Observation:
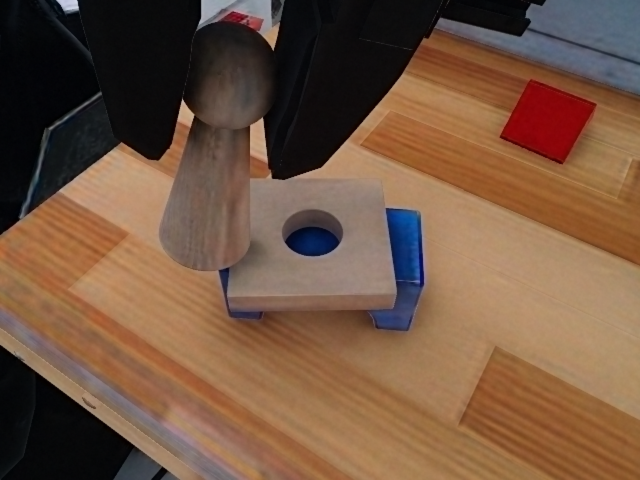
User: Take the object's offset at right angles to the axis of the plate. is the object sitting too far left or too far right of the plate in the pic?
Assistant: too far left

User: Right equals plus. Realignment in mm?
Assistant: 29.1 mm

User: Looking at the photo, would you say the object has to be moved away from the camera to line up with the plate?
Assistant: Yes

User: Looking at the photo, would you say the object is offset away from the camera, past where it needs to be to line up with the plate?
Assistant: No

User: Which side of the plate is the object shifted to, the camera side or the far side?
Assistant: The camera side, 4.3 mm.

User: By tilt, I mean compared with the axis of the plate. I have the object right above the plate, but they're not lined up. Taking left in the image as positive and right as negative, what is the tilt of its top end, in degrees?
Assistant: -13.5°

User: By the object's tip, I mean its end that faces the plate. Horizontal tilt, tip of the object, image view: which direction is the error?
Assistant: Left

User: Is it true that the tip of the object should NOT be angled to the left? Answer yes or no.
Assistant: yes
